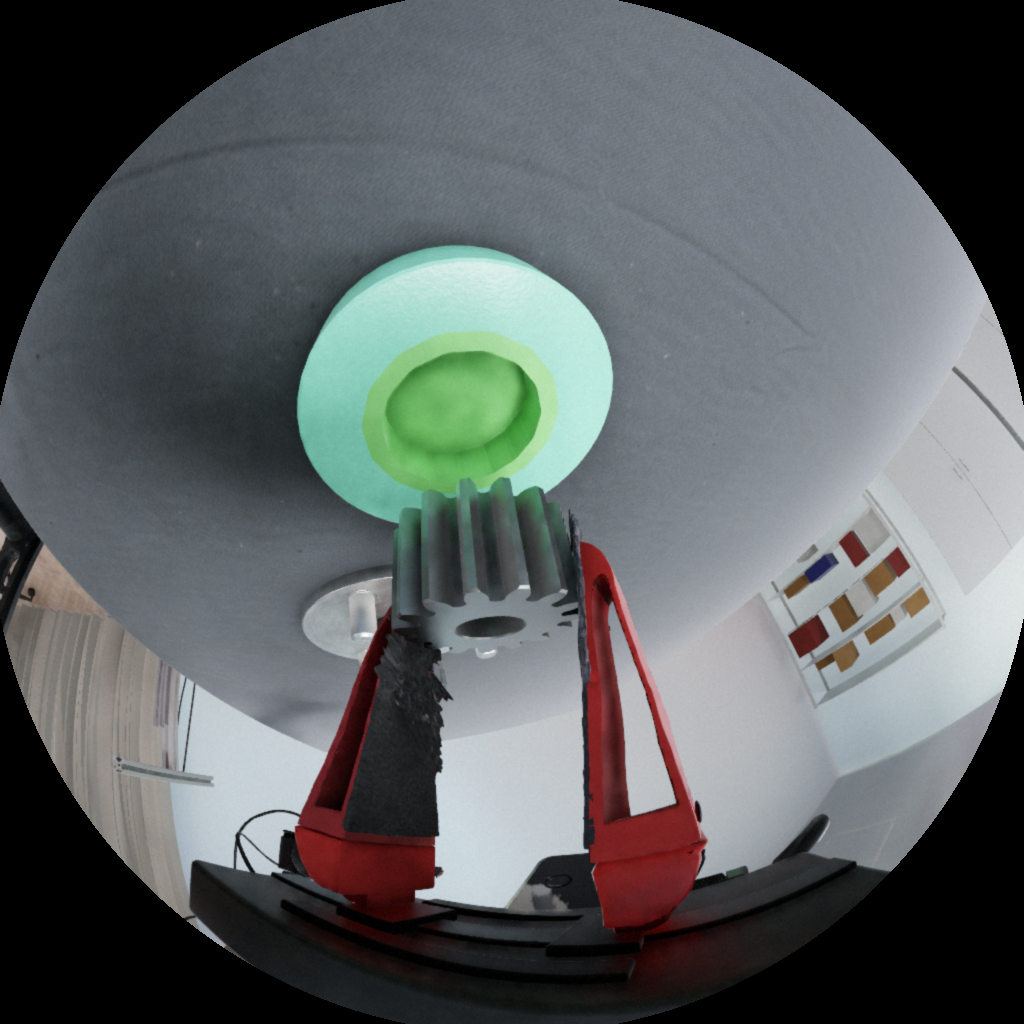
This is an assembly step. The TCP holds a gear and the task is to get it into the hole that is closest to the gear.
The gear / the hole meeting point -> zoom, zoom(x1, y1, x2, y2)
zoom(230, 310, 630, 710)
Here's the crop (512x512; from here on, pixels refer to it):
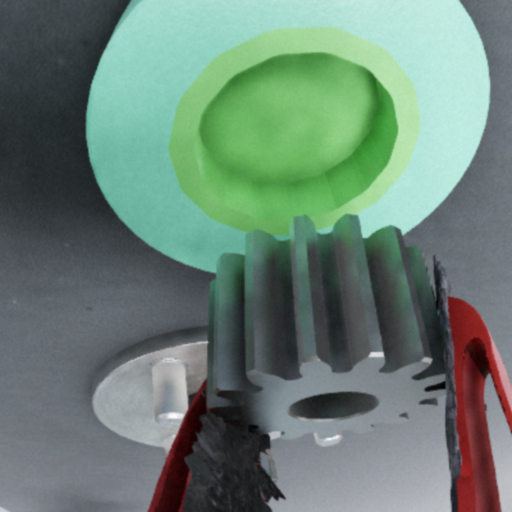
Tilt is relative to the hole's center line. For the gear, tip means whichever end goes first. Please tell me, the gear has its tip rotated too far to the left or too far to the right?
Too far to the right.
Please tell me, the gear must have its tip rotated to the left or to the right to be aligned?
To the left.
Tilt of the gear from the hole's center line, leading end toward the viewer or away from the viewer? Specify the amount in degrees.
2° toward
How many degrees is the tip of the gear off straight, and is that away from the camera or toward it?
2°, toward the camera
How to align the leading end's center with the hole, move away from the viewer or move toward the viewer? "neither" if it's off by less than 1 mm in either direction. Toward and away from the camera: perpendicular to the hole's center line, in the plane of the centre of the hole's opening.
toward
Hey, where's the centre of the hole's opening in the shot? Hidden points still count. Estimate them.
(299, 146)
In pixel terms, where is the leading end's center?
(319, 284)
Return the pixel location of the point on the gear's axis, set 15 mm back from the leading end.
(327, 354)
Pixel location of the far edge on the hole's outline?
(316, 216)
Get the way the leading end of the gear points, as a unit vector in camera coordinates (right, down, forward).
[-0.14, -0.80, 0.59]
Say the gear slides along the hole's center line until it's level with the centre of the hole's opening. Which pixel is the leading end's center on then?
(293, 186)
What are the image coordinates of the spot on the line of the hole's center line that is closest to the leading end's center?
(327, 243)
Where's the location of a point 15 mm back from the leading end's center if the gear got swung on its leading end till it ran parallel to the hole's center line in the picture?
(337, 350)
